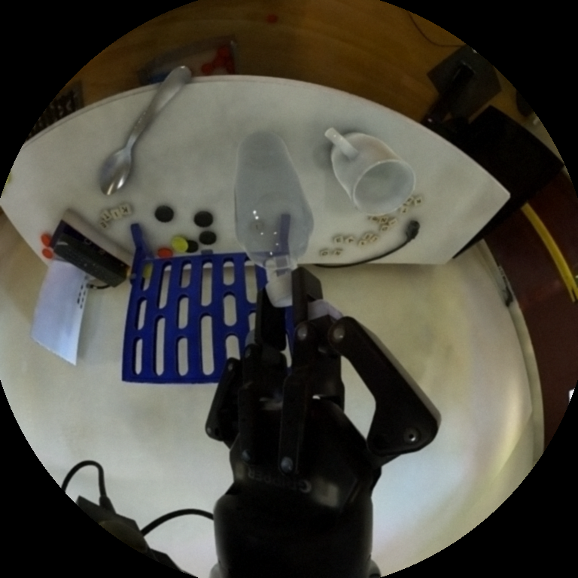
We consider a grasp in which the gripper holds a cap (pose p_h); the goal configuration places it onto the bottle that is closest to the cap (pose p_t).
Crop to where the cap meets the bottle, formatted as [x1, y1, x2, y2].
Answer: [240, 240, 340, 340]
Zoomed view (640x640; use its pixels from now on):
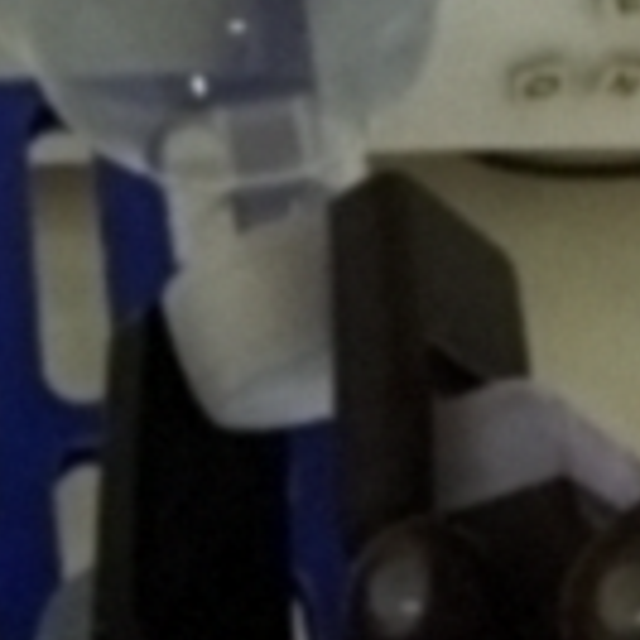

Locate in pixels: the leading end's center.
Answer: [294, 269]

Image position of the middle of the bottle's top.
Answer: [272, 230]

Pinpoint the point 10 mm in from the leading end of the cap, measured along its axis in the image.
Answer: [321, 358]

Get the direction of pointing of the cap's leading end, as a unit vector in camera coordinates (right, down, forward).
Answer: [-0.27, -0.91, 0.32]

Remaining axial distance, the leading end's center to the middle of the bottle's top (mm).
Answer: 5.2 mm

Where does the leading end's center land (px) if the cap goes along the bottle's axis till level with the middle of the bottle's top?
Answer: [286, 226]

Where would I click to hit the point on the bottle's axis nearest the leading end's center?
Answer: [279, 273]

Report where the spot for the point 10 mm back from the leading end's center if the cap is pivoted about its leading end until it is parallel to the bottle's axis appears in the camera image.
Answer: [310, 355]

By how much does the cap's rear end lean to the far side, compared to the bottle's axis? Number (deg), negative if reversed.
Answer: 9

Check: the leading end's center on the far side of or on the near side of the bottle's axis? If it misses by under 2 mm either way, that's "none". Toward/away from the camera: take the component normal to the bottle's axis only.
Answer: none

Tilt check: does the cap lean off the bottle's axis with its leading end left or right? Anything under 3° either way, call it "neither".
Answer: left

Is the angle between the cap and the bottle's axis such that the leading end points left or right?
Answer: left
